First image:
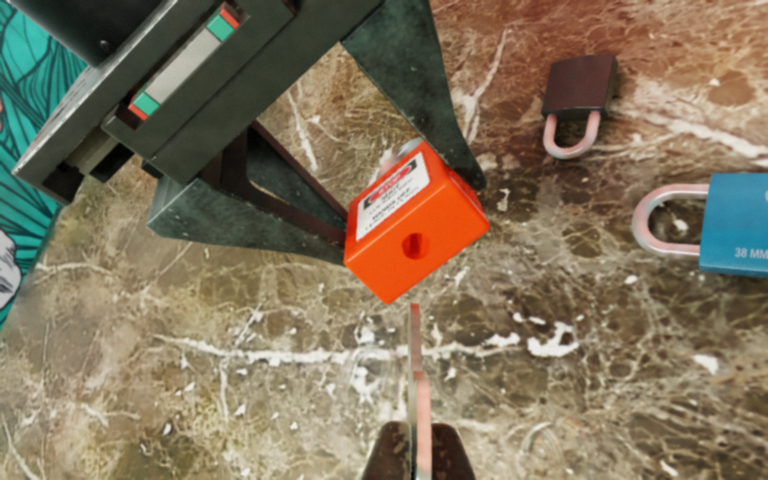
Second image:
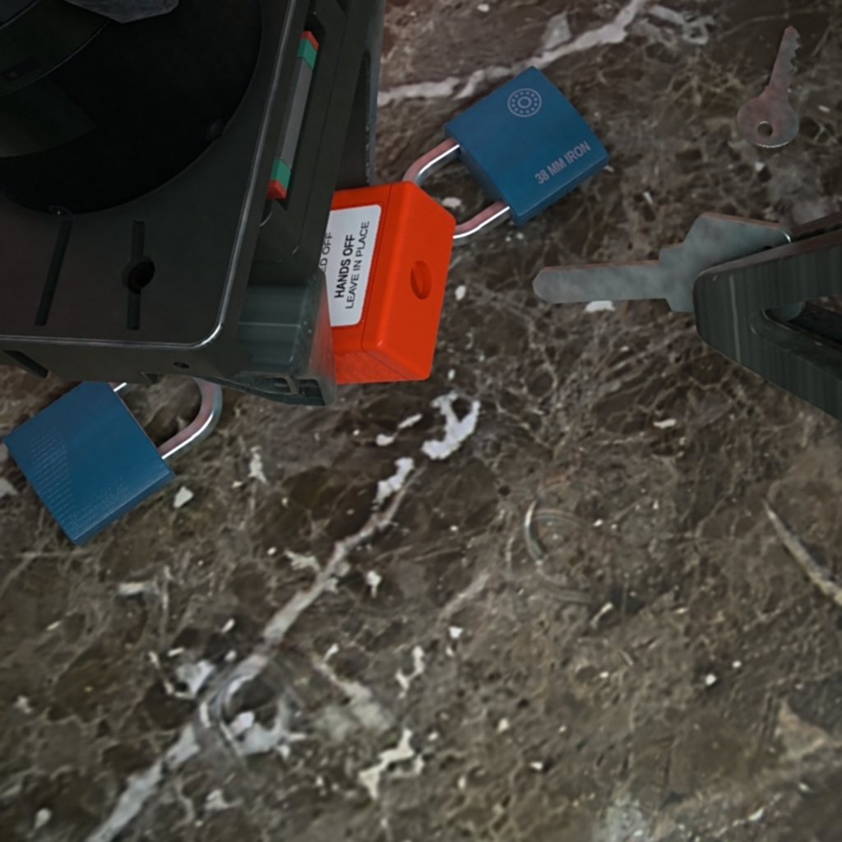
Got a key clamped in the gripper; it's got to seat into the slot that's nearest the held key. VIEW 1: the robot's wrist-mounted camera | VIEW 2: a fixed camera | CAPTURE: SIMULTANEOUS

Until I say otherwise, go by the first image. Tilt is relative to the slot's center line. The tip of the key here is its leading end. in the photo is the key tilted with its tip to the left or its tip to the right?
right
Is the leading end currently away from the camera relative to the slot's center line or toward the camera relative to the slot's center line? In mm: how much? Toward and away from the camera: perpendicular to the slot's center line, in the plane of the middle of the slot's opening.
2.1 mm away
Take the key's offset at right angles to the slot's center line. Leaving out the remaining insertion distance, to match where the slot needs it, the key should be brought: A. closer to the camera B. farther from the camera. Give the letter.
A
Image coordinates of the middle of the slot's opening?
(416, 246)
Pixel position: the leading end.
(413, 309)
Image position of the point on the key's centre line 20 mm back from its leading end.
(414, 363)
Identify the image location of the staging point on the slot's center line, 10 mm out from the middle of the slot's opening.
(419, 263)
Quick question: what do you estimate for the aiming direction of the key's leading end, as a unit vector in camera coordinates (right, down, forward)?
[0.03, -0.44, 0.90]
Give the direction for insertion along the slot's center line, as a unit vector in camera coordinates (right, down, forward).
[-0.02, -0.43, 0.90]
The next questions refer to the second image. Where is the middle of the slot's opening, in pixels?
(421, 280)
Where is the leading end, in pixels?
(535, 286)
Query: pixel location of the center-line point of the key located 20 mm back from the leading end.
(622, 280)
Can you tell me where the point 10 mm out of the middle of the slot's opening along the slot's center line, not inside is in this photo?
(460, 276)
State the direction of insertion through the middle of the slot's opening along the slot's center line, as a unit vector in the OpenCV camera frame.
[-0.83, 0.03, 0.56]
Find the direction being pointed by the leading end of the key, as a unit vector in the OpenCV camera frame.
[-0.80, -0.01, 0.60]
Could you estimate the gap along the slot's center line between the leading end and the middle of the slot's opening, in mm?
28.6
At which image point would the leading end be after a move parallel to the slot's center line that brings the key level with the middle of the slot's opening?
(418, 296)
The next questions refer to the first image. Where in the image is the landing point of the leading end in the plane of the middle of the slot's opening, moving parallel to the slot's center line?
(405, 254)
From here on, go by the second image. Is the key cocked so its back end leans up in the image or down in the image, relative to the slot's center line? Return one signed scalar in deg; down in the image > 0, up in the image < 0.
1
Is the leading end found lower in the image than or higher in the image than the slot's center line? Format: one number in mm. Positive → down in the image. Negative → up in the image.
3.4
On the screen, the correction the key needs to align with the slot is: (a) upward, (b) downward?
(a) upward
